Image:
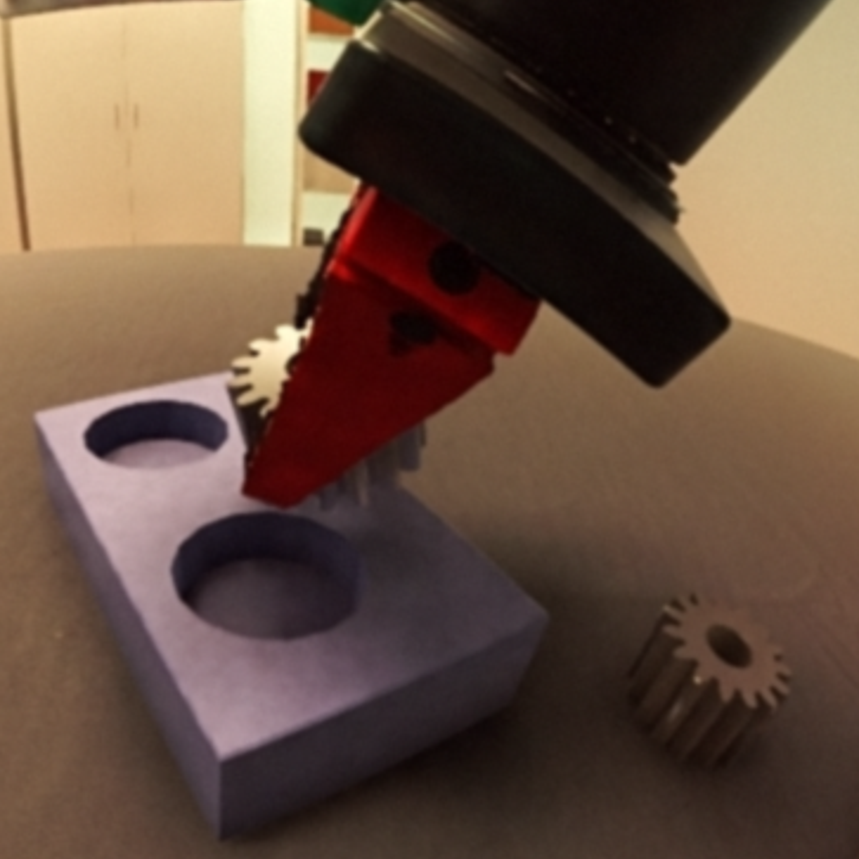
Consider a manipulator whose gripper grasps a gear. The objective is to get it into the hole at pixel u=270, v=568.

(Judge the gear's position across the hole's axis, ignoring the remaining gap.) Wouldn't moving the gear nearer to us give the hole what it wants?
Yes
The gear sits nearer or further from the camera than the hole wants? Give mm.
Further, 27.4 mm.
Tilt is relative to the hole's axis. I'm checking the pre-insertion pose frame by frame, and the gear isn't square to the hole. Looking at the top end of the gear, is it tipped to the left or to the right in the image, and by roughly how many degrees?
To the left, about 13.9°
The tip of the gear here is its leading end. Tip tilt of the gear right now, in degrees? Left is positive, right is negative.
-13.9°
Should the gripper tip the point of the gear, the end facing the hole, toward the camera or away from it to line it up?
Toward the camera
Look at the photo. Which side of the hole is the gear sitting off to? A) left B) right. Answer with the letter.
B
